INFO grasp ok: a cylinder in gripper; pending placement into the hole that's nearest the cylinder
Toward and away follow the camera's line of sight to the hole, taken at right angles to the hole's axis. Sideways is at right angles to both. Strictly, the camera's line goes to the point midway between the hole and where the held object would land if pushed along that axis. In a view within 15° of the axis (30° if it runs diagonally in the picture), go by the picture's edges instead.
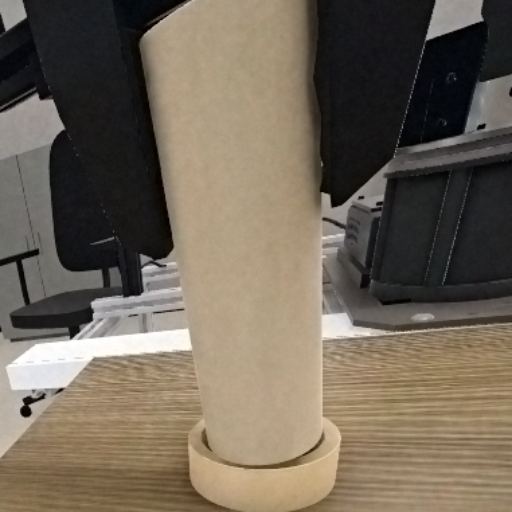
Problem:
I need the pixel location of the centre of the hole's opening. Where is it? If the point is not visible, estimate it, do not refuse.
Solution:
(259, 433)
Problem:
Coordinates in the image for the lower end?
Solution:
(261, 434)
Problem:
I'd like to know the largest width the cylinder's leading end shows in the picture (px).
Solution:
114
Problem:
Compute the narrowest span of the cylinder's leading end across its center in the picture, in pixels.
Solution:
58
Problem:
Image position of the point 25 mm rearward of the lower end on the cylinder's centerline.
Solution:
(254, 352)
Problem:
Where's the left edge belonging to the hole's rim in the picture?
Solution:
(201, 433)
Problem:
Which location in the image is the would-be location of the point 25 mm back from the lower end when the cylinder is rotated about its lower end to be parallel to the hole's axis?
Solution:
(265, 346)
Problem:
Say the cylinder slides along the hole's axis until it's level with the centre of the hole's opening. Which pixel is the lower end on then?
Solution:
(261, 443)
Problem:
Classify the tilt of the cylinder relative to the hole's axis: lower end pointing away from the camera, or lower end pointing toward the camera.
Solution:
away
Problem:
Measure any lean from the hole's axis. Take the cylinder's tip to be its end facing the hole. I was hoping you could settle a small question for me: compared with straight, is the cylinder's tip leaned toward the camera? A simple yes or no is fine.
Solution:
No
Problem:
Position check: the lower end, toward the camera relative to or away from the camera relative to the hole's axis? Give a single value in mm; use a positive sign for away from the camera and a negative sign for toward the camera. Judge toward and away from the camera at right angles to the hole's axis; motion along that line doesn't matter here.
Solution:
-6.0
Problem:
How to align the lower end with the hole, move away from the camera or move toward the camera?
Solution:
away
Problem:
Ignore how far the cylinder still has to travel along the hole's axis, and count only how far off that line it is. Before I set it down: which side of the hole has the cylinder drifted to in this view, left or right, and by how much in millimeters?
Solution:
Right, 0.6 millimeters
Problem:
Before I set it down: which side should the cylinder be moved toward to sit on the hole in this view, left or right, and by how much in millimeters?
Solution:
Left, 0.6 millimeters
